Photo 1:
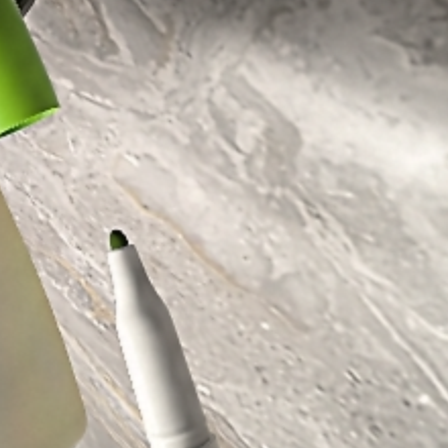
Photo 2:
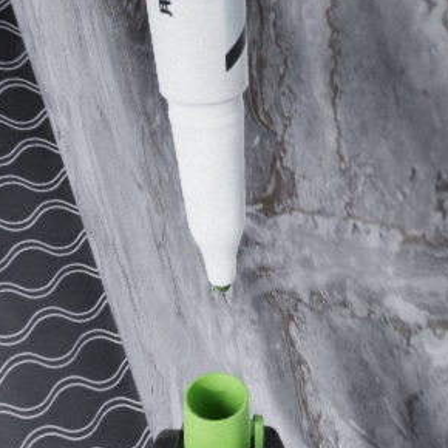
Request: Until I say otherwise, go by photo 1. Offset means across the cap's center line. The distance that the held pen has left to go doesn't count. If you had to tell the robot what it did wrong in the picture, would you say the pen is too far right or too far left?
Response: I'd say it's too far right.

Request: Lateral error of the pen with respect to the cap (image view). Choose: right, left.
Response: Right

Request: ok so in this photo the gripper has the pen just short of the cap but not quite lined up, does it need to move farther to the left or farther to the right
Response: farther to the left

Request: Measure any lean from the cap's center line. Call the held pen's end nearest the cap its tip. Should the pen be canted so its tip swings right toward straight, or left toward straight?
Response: Left

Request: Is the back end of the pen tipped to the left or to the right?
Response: left
